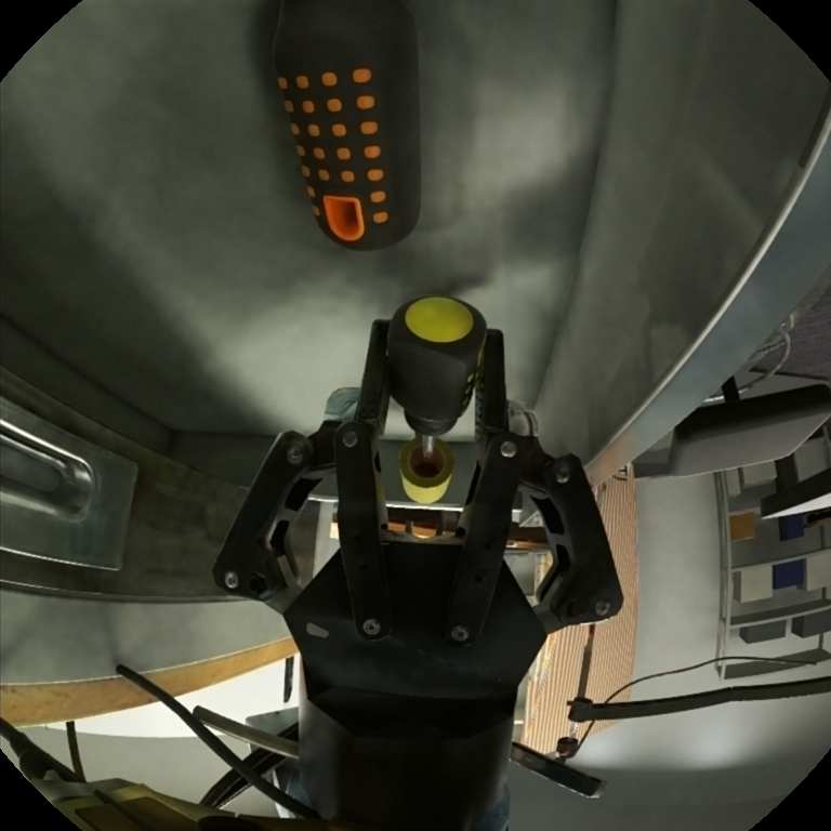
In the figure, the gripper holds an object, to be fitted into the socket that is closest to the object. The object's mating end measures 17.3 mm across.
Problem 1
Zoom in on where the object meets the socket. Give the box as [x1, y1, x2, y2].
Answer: [380, 380, 490, 490]
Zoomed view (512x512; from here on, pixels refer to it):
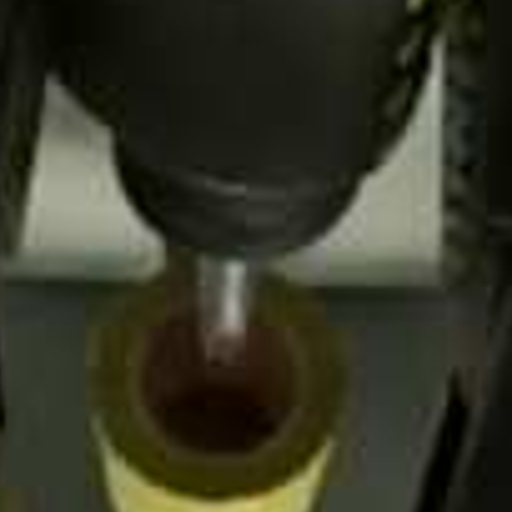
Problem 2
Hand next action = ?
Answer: Swing the object's back end 10° closer to the camera, pivoting on its leading end. Then push it straight in.
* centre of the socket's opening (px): (218, 377)
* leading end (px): (221, 351)
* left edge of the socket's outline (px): (139, 371)
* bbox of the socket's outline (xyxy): [140, 302, 296, 454]
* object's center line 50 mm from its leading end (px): (242, 112)
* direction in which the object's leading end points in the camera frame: [-0.01, 0.53, 0.85]
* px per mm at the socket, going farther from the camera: 7.7
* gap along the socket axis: 0.013 m
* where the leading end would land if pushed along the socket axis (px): (219, 381)
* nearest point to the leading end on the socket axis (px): (220, 347)
